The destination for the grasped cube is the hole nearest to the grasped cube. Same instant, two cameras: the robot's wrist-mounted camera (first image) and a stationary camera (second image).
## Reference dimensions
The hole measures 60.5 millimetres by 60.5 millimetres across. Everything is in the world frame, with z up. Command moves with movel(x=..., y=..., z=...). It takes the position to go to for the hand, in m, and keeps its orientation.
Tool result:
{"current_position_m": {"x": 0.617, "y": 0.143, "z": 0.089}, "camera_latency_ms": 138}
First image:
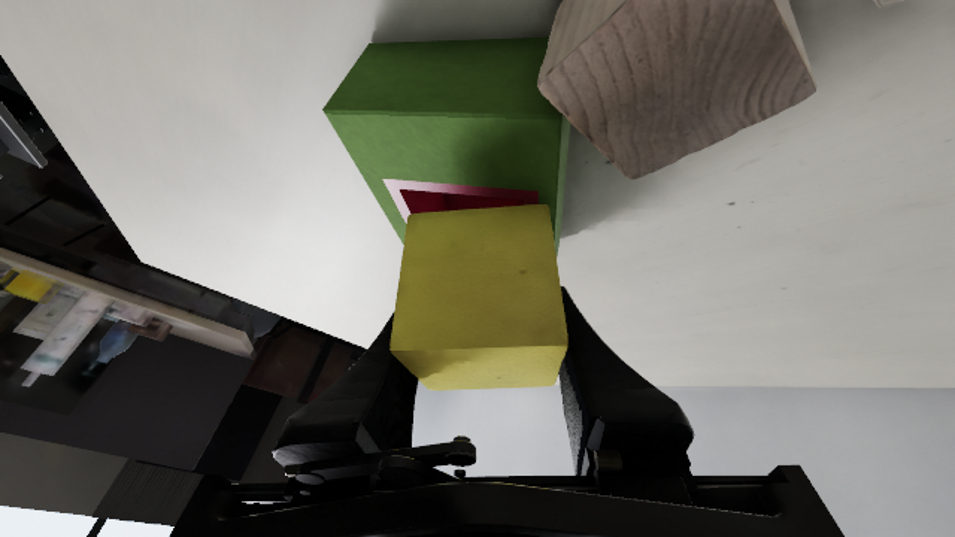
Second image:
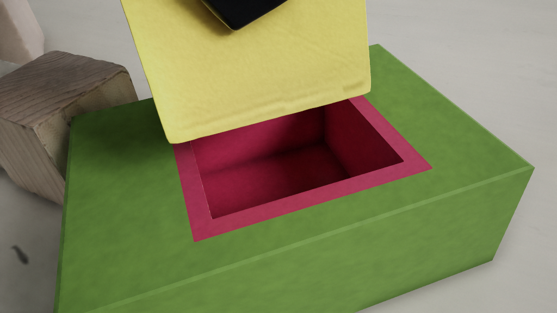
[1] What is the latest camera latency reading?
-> 138 ms

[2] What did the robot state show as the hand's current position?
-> {"x": 0.617, "y": 0.143, "z": 0.089}

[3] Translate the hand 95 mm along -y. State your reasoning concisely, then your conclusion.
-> Now at {"x": 0.617, "y": 0.143, "z": 0.089}
Move by {"x": 0.000, "y": -0.095, "z": 0.000}
x: 0.617 + 0.000 = 0.617
y: 0.143 - 0.095 = 0.048
z: 0.089 + 0.000 = 0.089
Answer: movel(x=0.617, y=0.048, z=0.089)
